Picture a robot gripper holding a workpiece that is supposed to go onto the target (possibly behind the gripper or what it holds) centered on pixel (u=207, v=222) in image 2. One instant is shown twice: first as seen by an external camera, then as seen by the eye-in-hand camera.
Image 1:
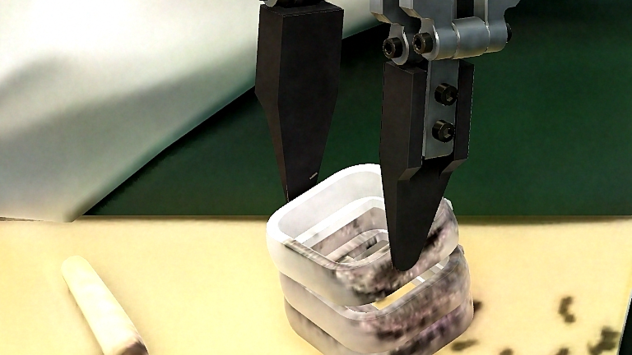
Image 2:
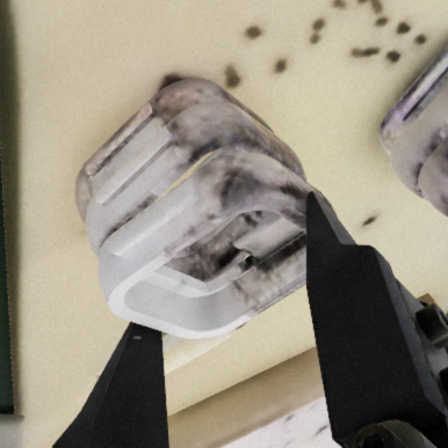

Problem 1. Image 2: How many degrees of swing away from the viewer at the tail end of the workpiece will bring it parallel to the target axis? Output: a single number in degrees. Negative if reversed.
-3.2
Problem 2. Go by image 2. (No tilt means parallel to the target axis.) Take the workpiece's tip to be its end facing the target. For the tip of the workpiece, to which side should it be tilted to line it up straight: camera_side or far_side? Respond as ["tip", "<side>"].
["tip", "far_side"]
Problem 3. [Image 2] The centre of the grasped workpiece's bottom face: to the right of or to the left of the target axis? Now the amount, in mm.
0.8 mm right
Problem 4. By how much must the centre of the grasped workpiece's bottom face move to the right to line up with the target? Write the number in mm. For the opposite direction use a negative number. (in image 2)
-0.8
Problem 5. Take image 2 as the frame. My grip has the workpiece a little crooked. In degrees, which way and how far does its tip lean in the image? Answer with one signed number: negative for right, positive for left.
-7.2°
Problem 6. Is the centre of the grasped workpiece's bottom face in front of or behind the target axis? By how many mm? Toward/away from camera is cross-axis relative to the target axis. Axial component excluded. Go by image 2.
0.4 mm behind
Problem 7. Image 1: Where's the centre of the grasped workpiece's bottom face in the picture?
(365,248)
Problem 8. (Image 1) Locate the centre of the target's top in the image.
(369,257)
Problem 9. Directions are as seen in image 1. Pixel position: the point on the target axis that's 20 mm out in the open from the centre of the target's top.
(355,202)
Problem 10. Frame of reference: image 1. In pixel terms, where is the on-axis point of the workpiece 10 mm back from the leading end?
(356,219)
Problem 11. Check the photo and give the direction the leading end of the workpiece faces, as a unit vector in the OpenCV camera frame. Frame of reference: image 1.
[0.28, 0.82, 0.50]
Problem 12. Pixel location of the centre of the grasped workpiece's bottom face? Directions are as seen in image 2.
(216,233)
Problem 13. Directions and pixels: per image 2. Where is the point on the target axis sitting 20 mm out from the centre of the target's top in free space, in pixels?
(238,292)
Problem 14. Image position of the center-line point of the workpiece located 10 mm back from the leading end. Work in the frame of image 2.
(227,271)
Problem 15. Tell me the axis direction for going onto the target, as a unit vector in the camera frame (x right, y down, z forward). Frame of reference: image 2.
[-0.32, -0.55, 0.77]
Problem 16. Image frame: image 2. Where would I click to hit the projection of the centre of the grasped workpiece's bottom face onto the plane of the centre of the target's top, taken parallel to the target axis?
(210,221)
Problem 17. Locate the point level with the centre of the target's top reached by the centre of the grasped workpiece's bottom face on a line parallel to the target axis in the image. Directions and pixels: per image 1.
(368,259)
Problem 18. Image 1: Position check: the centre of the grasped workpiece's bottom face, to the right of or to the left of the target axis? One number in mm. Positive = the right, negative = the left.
-0.3
